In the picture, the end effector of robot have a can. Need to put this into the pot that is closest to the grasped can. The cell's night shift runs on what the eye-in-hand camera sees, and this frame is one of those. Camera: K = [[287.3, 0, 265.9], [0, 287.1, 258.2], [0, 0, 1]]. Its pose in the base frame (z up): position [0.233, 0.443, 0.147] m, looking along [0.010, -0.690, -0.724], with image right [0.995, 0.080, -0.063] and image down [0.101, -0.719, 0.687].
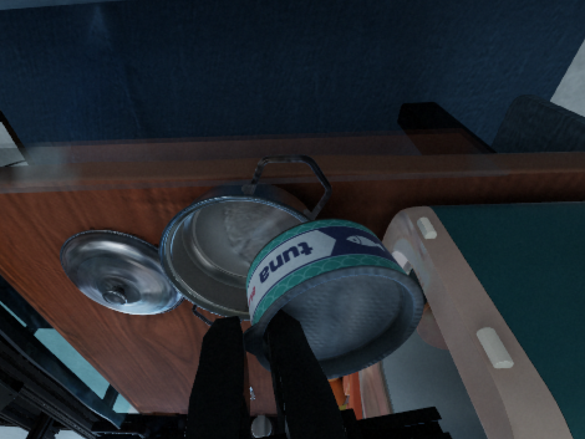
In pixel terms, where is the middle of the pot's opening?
(246, 271)
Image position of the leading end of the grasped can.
(315, 278)
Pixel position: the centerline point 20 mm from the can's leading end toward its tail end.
(329, 310)
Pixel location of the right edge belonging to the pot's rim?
(330, 275)
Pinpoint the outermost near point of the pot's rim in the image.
(242, 198)
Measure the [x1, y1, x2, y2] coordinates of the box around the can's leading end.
[245, 216, 382, 324]
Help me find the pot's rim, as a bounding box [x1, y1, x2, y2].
[161, 200, 330, 319]
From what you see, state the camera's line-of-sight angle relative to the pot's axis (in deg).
47°
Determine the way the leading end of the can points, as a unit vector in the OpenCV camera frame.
[-0.16, -0.61, 0.78]
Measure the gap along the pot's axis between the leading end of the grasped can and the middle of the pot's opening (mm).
24.7 mm
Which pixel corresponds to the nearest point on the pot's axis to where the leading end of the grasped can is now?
(240, 304)
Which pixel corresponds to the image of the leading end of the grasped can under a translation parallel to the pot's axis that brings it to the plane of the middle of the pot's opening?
(312, 243)
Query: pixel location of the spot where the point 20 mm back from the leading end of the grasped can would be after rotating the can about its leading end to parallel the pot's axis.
(317, 313)
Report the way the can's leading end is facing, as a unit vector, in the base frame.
[-0.21, -0.11, -0.97]
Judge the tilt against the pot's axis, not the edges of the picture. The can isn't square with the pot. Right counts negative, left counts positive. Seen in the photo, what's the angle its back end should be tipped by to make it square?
13°
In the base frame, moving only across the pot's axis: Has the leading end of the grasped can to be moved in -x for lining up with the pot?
yes
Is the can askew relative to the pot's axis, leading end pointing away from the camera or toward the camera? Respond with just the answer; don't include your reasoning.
away
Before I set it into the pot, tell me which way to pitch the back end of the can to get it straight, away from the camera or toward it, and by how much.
Away from the camera by 6°
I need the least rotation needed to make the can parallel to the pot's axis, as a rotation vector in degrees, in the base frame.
[6, -12, 0]
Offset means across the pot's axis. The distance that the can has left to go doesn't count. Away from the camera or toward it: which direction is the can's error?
Toward the camera.
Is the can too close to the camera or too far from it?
Too close
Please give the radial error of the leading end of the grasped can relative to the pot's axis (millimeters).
42.8 mm
